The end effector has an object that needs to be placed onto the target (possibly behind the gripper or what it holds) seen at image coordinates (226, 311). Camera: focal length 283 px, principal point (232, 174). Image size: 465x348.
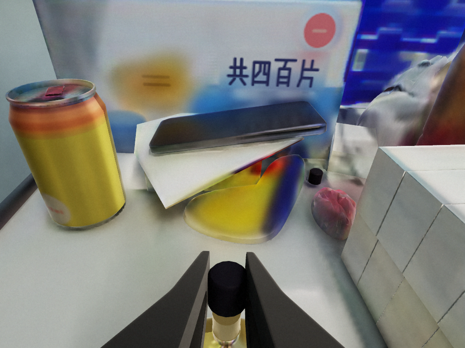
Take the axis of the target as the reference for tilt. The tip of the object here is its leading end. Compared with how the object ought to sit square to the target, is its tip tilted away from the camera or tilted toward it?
Toward it
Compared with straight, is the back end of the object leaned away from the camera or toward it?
Away from the camera
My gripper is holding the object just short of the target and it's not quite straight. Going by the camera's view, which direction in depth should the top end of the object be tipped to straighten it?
Toward the camera
